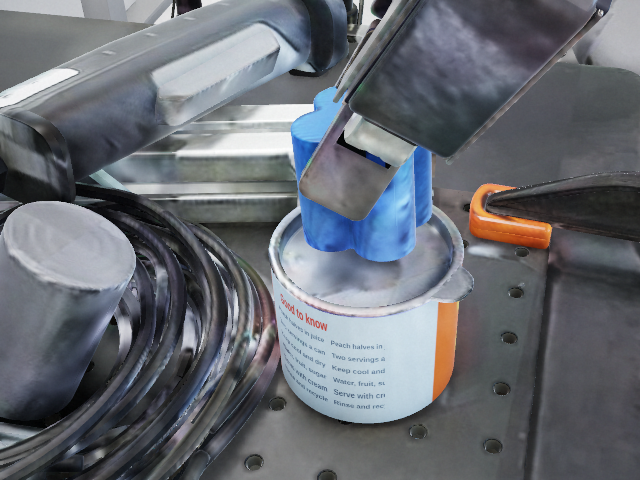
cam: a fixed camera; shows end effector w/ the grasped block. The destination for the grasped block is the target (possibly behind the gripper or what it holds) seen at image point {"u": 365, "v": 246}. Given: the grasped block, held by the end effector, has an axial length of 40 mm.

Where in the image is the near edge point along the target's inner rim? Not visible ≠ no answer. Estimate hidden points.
[365, 307]
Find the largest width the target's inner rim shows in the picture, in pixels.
173 px
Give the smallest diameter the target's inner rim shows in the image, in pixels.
112 px
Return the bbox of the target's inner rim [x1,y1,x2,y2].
[279, 194, 452, 306]
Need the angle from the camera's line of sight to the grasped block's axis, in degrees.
55°
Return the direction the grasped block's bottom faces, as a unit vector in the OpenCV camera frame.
[0.09, 0.80, 0.59]
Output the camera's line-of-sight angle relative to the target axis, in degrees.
50°
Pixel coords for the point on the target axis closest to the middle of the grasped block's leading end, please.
[365, 223]
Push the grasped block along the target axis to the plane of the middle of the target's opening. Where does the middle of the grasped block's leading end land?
[368, 245]
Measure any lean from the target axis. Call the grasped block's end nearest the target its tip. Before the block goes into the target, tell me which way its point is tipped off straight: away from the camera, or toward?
Toward
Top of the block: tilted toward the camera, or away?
Away
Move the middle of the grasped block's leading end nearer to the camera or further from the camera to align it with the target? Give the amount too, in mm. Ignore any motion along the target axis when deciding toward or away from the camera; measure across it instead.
nearer, 0.3 mm
